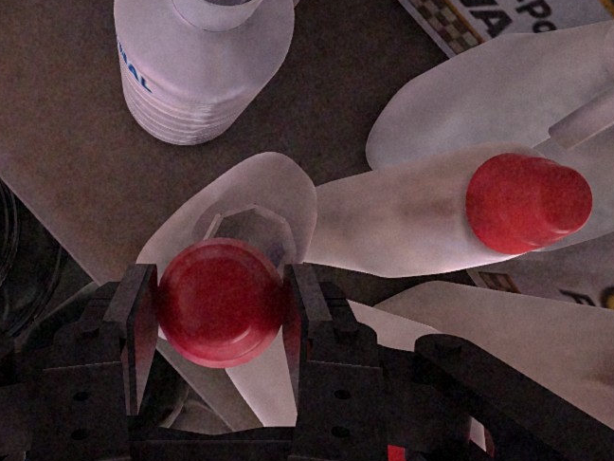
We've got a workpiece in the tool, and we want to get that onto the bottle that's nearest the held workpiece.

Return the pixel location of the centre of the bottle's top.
(251, 250)
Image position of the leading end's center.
(220, 301)
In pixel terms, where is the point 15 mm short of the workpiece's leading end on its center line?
(219, 301)
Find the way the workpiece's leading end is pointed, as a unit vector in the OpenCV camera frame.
[-0.01, 0.14, 0.99]
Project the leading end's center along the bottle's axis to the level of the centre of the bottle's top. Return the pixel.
(215, 296)
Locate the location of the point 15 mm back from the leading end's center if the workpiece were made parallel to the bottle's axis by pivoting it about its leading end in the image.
(228, 308)
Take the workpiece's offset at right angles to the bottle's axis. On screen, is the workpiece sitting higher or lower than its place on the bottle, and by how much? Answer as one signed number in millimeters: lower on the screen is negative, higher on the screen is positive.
-13 mm
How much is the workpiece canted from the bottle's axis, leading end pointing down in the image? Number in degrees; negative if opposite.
7
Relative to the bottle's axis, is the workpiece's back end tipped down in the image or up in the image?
up
